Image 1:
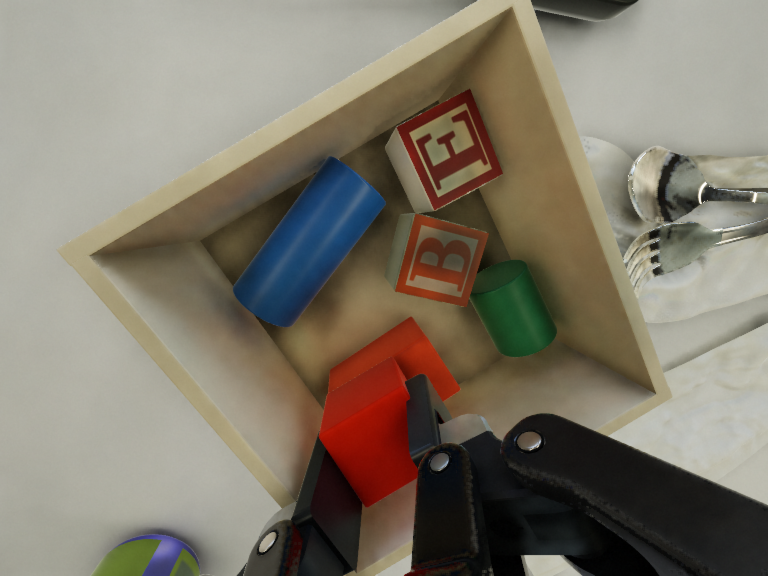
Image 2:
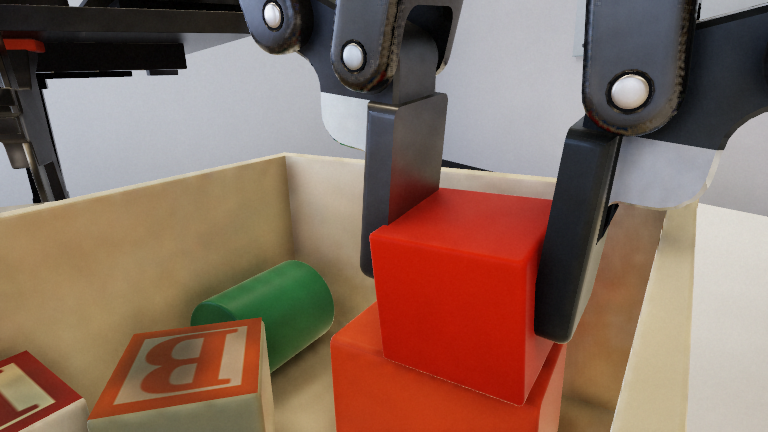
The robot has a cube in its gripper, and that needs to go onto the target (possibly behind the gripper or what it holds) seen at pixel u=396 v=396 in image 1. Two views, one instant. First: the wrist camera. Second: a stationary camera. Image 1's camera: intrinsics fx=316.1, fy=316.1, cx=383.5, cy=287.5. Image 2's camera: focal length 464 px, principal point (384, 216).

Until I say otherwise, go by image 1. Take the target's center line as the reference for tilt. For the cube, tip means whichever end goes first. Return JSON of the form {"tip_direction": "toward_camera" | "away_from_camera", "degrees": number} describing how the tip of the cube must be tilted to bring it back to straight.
{"tip_direction": "toward_camera", "degrees": 6}
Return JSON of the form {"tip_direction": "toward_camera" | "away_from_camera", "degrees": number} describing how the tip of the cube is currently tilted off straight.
{"tip_direction": "away_from_camera", "degrees": 6}
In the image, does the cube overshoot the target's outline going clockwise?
Yes.
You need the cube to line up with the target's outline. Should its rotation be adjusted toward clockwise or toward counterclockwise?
It should be adjusted toward counterclockwise.
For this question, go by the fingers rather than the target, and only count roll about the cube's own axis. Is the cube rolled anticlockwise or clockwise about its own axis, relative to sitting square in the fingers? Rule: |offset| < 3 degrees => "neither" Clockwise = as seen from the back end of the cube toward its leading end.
neither
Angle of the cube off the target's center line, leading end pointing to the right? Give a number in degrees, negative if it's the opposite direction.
+1
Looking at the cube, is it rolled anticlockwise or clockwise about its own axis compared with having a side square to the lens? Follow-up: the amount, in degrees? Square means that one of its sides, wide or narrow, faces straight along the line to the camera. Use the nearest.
Anticlockwise, 22 degrees
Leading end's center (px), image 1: (377, 404)
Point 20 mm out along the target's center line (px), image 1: (406, 428)
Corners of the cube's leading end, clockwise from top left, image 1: (325, 393), (392, 354), (427, 414), (363, 451)
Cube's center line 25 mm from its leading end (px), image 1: (383, 441)
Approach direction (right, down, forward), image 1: [-0.13, -0.21, 0.97]
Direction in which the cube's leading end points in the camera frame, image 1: [-0.09, -0.12, 0.99]
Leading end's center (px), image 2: (475, 340)
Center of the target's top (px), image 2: (449, 332)
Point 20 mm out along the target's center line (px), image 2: (450, 251)
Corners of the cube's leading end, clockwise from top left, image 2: (444, 292), (564, 322), (522, 410), (381, 359)
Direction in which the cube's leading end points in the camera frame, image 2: [0.10, 0.92, 0.37]
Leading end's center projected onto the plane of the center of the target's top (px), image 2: (475, 347)
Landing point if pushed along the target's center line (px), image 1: (377, 401)
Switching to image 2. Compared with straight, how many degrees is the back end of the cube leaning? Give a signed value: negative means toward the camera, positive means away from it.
-5°
